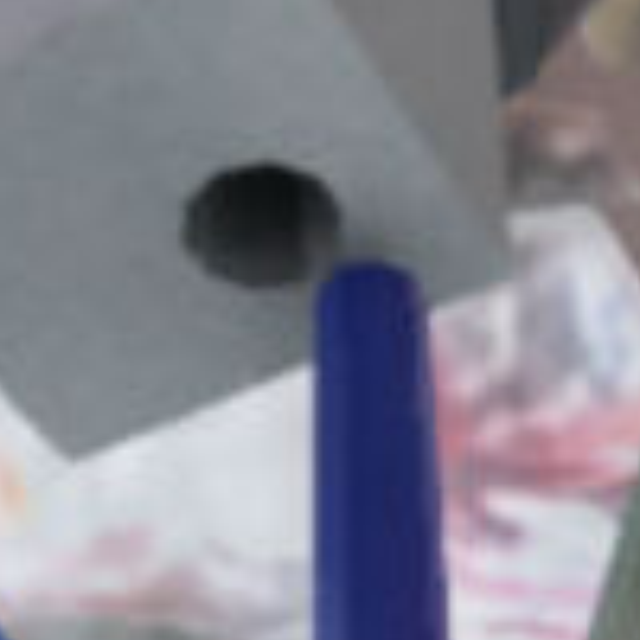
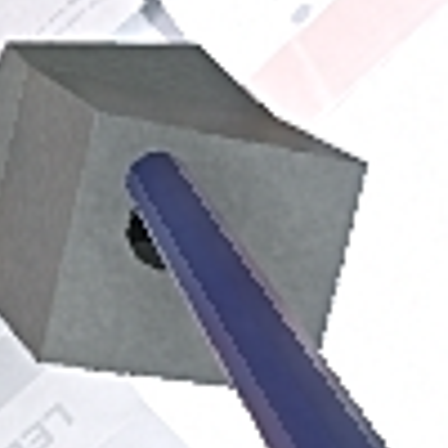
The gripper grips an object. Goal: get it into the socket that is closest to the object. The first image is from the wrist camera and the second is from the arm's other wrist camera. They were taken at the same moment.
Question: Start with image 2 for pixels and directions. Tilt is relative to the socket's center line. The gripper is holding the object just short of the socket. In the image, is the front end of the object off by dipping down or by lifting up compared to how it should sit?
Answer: up
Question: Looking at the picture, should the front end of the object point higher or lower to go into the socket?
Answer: lower
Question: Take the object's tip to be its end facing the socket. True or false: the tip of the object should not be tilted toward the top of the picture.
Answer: True
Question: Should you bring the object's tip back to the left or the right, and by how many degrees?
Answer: The left, 6°
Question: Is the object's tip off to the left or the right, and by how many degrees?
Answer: The right, 6°
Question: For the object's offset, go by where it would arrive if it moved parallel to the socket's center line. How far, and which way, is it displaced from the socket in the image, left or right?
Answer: 3.0 mm left
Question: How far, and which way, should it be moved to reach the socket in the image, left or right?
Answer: 3.0 mm right
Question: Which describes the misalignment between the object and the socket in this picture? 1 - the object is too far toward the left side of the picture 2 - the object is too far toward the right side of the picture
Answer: 1
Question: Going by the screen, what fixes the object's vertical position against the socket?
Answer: Bring it lower
